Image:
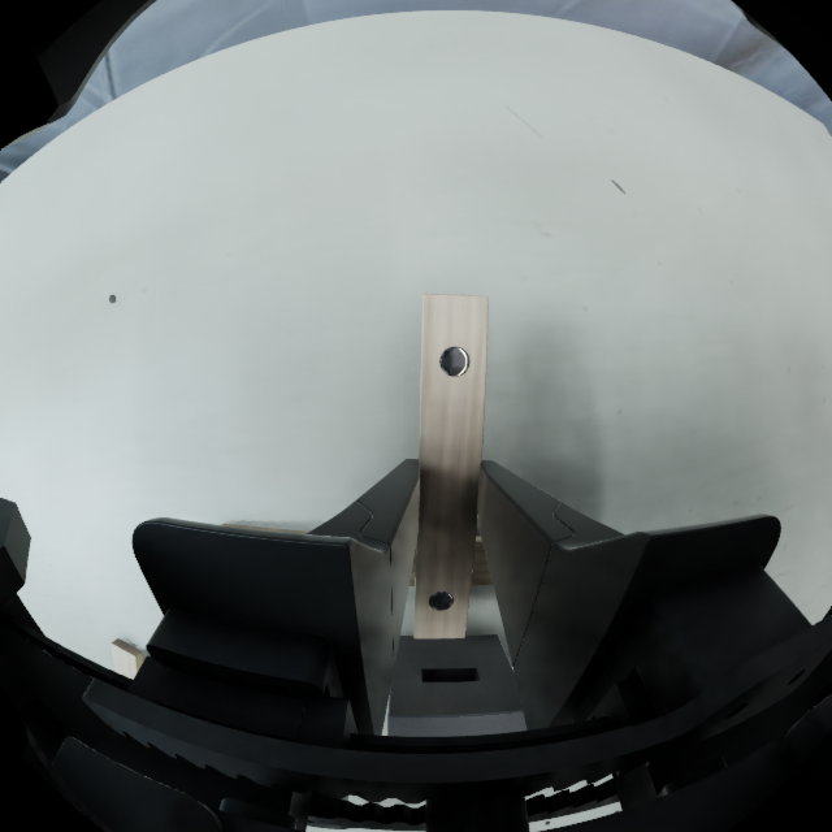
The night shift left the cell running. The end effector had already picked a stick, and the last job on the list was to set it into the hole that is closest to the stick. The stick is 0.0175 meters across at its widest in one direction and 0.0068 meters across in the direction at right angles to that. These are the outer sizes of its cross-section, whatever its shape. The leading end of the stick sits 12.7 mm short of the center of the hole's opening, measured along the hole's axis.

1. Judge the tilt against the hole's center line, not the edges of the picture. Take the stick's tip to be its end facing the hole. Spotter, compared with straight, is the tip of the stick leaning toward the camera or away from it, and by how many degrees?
Away from the camera, 13°

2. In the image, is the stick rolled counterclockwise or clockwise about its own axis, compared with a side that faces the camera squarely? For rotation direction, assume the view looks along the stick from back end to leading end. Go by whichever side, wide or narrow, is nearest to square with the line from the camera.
counterclockwise

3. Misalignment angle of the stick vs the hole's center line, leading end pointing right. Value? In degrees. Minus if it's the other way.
-1

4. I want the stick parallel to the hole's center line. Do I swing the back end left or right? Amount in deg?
1° left

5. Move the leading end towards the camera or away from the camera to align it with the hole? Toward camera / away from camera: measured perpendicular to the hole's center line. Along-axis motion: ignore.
towards

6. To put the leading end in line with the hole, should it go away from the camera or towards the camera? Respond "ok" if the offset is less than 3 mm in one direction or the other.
towards

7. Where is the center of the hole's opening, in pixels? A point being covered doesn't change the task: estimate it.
[450, 675]

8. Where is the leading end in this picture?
[439, 633]

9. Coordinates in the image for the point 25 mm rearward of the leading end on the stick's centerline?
[443, 576]

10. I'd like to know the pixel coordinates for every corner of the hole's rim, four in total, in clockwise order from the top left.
[421, 668], [476, 667], [480, 681], [422, 682]

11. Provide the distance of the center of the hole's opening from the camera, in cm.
14.0 cm

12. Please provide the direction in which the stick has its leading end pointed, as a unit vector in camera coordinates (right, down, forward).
[-0.02, 0.99, 0.17]

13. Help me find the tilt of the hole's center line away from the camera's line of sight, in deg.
55

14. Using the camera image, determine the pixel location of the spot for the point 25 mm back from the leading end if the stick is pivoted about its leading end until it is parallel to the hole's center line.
[442, 568]

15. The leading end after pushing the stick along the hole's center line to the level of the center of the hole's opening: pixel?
[437, 662]

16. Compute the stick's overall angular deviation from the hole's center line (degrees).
13
